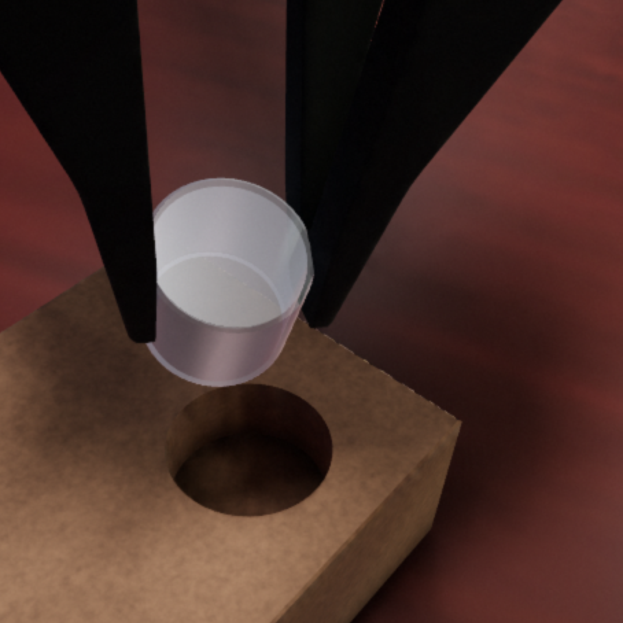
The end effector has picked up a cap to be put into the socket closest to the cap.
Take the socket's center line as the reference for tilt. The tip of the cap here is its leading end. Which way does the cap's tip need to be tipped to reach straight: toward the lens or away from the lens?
Toward the lens, by 22°.
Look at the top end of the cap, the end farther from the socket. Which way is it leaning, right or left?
Right
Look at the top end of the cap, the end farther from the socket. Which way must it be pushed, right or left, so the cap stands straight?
Left
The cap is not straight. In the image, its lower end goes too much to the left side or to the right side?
left
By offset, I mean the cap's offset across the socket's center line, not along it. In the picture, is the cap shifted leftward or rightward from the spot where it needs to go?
It's shifted leftward.
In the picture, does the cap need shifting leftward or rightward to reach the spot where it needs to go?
It needs shifting rightward.
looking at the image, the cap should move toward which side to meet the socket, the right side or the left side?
the right side
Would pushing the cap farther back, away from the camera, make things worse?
Yes
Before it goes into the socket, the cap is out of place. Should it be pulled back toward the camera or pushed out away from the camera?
Pulled back
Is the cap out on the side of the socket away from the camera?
Yes
